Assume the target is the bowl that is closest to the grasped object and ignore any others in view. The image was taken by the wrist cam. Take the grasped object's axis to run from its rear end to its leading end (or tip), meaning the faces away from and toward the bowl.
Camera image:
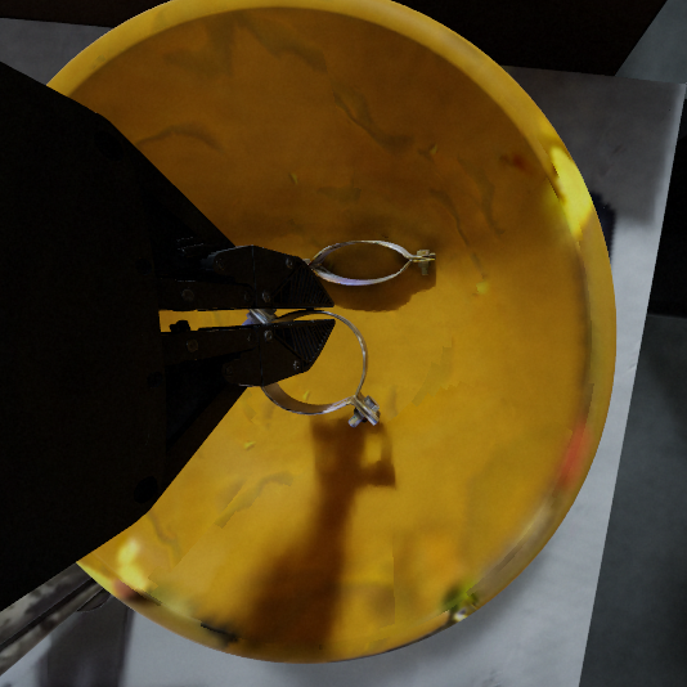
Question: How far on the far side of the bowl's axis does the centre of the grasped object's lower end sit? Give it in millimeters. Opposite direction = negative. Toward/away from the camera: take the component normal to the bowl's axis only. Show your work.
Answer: Leading end at (319, 359), bowl at (292, 337)
Gap along the axis ≈ 5.3 mm
Pushed straight in, it lands at (323, 358)
Its miss has a component of 25.1 px toward the camera
Scale that way ≈ 1.46 px/mm
Offset = 25.1 / 1.46 = 17.2 mm
Answer: -17.2
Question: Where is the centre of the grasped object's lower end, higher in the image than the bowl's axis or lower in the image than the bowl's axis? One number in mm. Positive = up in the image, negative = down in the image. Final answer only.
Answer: -18.0
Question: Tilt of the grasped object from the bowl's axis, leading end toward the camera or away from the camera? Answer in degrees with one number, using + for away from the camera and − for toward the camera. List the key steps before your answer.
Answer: If it were straight, the grasped object would be seen about 24° from end-on
It's seen about 14° from end-on
Its rear end leans 24 - 14 = 10° toward the camera, so its leading end points away from the camera
Answer: +10
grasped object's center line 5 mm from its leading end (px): (317, 359)
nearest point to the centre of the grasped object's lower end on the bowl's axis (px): (287, 338)
